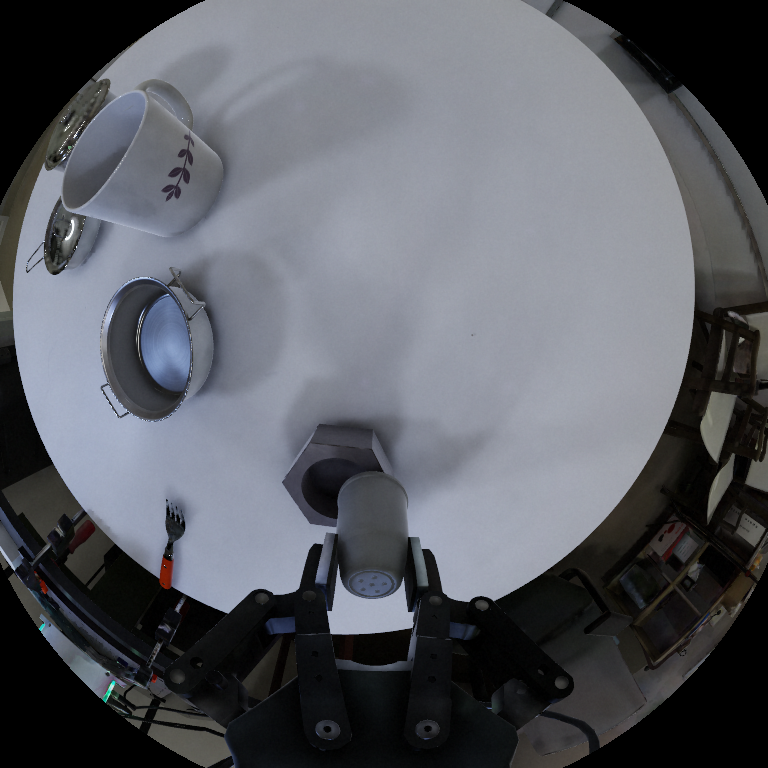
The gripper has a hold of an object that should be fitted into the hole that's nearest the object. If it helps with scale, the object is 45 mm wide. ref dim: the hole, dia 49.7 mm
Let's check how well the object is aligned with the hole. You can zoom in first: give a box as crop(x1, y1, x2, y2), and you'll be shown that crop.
crop(210, 410, 460, 660)
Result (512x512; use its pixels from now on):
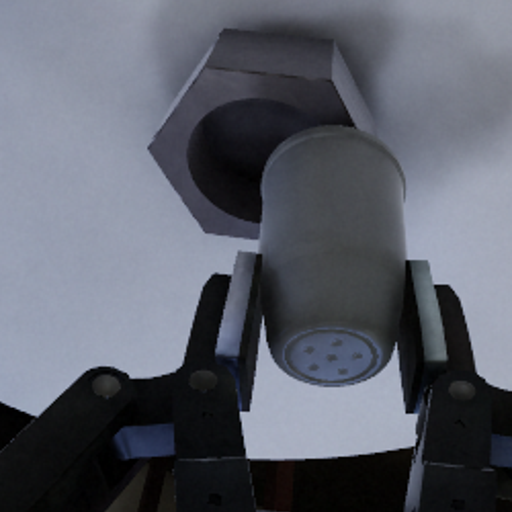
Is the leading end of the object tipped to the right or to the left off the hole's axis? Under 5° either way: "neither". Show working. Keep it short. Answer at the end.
Leading end at [333, 184]
50 mm back along its center line: [332, 293]
If it were straight, that would be at [331, 297]
The difference has a component of 0.4 px to the right
At about 4.06 px/mm, that's 0.4 / 4.06 = 0.1 mm
Its tail end leans asin(0.1 / 50) = 0° that way
Final answer: neither
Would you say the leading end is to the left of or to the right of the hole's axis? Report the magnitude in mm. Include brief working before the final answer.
Leading end at [333, 184], hole at [262, 165]
Gap along the axis ≈ 4.3 mm
Pushed straight in, it lands at [333, 176]
Its miss has a component of 72.5 px to the right
Scale that way ≈ 3.12 px/mm
Offset = 72.5 / 3.12 = 23.2 mm
Final answer: right, 23.2 mm
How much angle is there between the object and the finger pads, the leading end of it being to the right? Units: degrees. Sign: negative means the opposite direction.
0
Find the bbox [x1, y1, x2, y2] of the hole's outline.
[187, 98, 339, 223]
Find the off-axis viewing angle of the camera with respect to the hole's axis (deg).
35°
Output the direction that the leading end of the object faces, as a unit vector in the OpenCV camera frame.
[-0.02, -0.20, 0.98]
